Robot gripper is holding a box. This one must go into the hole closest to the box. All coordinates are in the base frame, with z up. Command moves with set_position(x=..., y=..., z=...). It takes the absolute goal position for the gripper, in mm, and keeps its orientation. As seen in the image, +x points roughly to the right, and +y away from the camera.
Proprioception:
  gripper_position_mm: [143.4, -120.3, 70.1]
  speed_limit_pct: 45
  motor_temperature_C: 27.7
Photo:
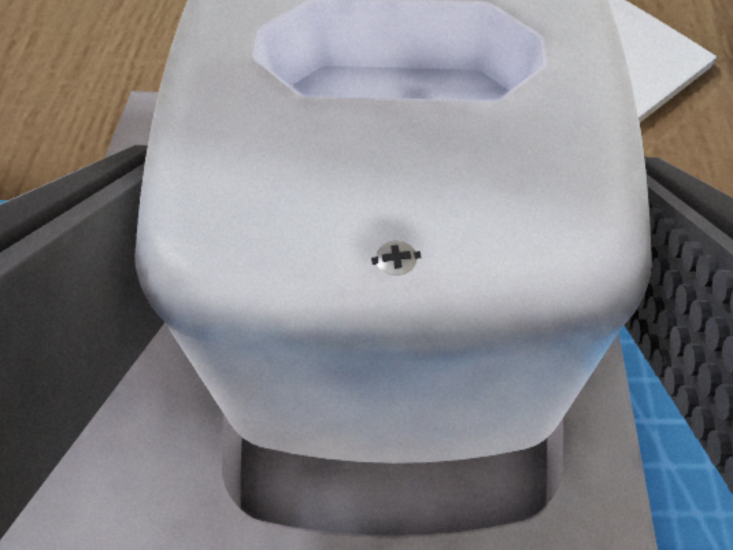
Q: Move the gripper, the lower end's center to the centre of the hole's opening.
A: set_position(x=143.1, y=-125.7, z=55.1)
